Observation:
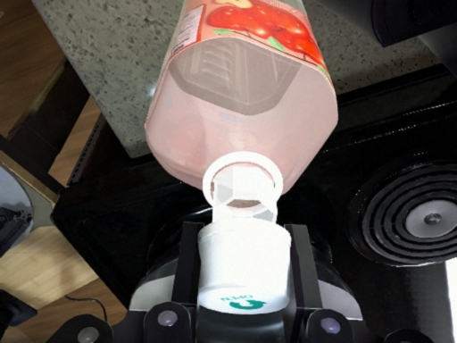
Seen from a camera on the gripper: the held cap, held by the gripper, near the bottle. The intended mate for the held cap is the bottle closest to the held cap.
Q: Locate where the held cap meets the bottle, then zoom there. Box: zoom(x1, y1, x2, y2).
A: zoom(100, 113, 330, 343)
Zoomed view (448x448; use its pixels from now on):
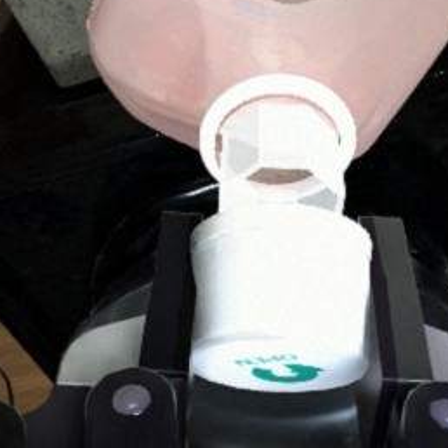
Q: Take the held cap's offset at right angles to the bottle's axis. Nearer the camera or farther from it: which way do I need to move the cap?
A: Farther from it.
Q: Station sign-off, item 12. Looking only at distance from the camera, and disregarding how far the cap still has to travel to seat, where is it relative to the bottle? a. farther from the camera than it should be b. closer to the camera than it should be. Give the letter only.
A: b
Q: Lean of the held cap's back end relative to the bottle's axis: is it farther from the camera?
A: yes
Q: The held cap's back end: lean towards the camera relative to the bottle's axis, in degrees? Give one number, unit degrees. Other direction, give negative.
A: -19
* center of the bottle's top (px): (280, 209)
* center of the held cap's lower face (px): (280, 243)
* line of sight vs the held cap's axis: 65 degrees
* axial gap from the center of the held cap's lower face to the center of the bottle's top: 13.9 mm
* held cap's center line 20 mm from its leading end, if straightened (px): (283, 339)
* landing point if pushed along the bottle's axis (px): (279, 188)
